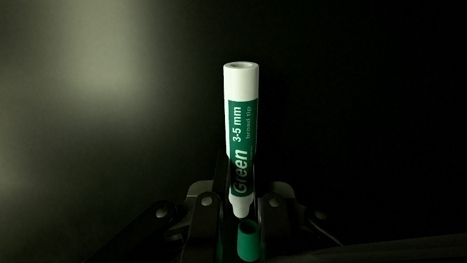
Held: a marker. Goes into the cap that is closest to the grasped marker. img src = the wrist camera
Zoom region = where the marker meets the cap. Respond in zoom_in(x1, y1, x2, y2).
zoom_in(200, 150, 300, 250)
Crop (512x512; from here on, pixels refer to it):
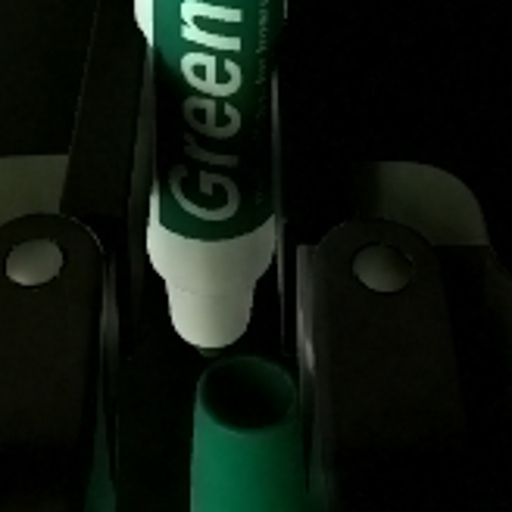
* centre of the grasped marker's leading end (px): (210, 349)
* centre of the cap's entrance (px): (249, 391)
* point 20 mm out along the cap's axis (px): (250, 277)
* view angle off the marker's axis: 38°
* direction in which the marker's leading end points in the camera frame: [0.02, 0.87, 0.49]
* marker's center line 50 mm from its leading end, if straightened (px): (209, 36)
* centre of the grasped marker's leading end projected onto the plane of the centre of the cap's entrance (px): (210, 389)
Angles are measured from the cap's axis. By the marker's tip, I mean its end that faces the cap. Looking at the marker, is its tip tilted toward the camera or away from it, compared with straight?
away
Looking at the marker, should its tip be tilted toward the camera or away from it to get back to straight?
toward
